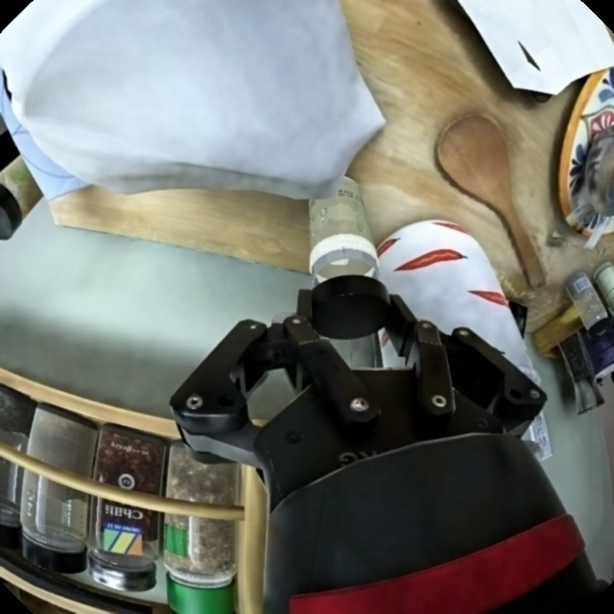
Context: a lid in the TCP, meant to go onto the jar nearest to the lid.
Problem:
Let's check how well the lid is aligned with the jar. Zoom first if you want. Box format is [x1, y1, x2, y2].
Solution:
[300, 220, 430, 350]
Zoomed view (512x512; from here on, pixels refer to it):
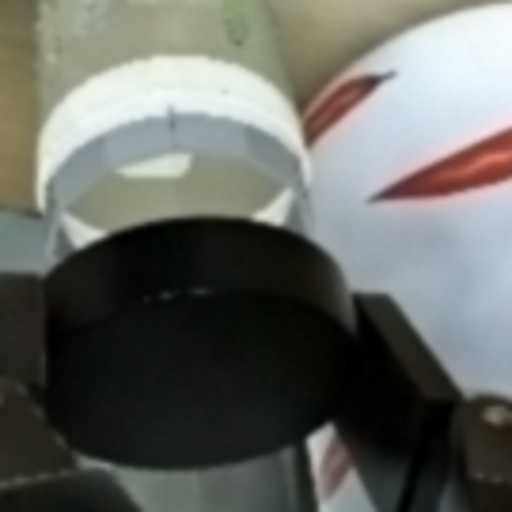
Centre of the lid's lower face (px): (188, 322)
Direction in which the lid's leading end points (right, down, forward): [-0.01, -0.82, 0.57]
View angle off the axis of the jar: 50°
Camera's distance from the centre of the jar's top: 18.5 cm
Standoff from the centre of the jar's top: 17.7 mm
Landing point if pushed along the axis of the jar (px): (178, 234)

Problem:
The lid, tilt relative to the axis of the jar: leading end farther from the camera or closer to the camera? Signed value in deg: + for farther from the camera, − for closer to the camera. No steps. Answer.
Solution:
0
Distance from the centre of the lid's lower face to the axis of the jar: 1.9 mm
